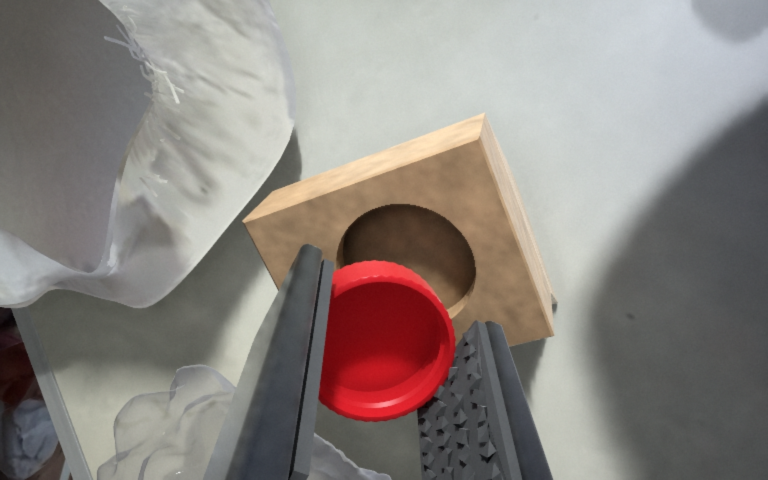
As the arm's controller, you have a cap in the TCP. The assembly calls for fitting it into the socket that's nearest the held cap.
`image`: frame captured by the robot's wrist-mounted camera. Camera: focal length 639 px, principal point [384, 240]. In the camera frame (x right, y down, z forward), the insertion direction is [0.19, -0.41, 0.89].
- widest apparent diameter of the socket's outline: 141 px
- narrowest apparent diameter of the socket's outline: 124 px
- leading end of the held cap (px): [371, 328]
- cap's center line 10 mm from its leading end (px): [377, 348]
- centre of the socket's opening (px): [404, 270]
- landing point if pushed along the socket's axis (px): [397, 262]
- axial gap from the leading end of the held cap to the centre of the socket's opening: 31.7 mm
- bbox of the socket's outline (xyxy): [336, 203, 475, 330]
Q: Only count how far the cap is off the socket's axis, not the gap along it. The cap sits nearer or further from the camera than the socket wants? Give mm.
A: Nearer, 1.4 mm.
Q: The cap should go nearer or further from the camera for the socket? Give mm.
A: Further, 1.4 mm.
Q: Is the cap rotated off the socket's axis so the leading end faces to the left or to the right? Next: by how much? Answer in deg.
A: left, 15.0°
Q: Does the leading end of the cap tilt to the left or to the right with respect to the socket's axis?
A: left
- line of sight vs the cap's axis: 23.1°
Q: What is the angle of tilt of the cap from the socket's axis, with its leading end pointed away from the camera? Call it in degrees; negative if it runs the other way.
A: 16.1
